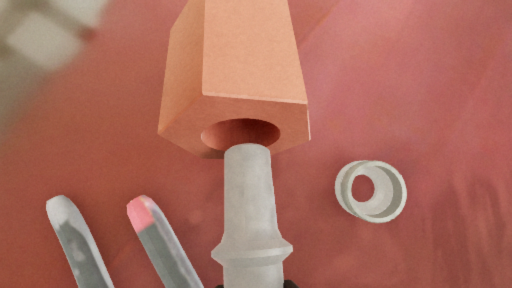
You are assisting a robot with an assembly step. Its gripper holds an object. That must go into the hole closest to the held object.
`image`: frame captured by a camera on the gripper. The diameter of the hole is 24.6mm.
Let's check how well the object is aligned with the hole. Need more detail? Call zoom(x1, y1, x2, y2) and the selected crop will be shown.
zoom(60, 8, 340, 288)
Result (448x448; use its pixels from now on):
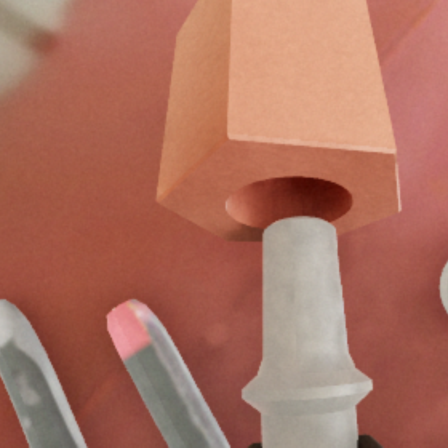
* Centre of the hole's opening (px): (290, 208)
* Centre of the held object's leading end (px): (299, 229)
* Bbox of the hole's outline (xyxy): [225, 176, 353, 230]
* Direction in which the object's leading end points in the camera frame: [-0.07, -0.91, 0.41]
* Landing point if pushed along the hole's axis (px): (299, 226)
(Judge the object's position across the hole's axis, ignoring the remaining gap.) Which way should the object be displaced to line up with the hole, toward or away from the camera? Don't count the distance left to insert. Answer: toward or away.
toward
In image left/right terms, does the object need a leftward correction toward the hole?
Yes
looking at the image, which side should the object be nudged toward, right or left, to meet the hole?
left
